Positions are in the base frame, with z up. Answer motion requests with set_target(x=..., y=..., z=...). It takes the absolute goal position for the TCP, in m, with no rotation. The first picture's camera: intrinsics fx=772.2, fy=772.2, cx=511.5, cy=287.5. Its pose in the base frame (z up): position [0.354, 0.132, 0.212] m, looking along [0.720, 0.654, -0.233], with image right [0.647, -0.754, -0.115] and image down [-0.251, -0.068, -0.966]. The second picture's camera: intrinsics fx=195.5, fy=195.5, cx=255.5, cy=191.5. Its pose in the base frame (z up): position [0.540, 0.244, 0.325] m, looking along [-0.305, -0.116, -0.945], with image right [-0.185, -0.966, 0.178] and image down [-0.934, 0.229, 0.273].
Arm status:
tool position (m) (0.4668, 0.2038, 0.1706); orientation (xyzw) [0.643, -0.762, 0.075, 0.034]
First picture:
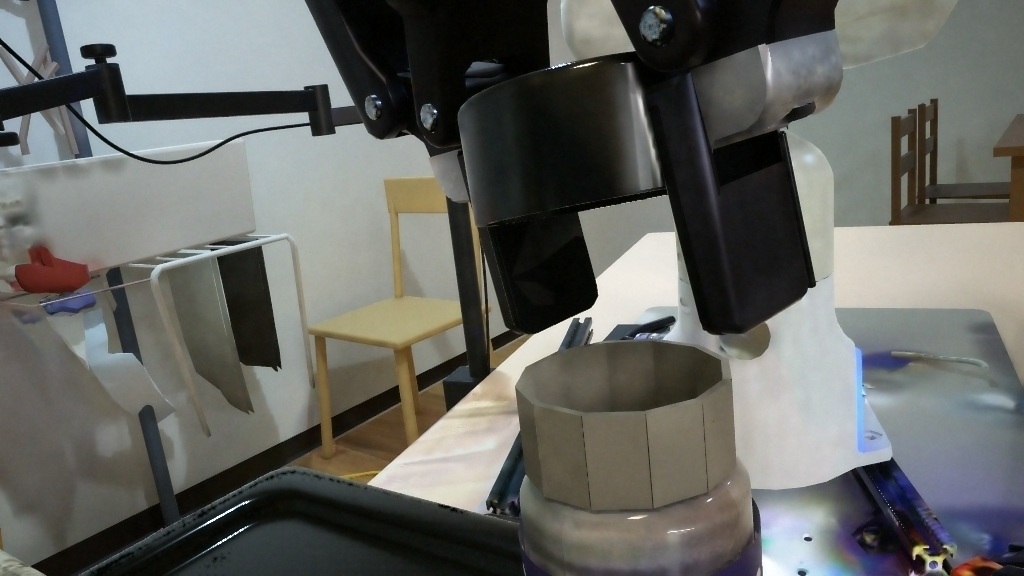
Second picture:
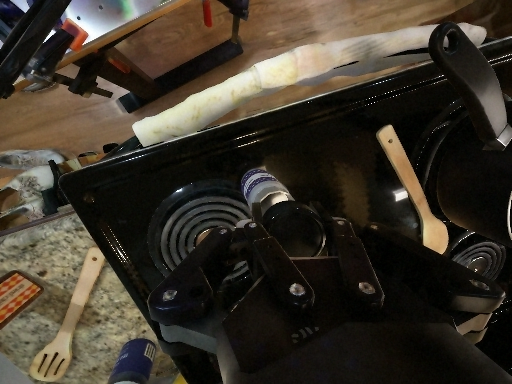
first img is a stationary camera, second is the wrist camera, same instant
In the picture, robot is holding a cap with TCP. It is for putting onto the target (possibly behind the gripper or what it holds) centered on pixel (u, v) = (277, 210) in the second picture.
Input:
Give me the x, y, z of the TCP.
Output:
(0.4668, 0.2038, 0.1706)
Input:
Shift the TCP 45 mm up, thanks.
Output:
set_target(x=0.4668, y=0.2038, z=0.2156)
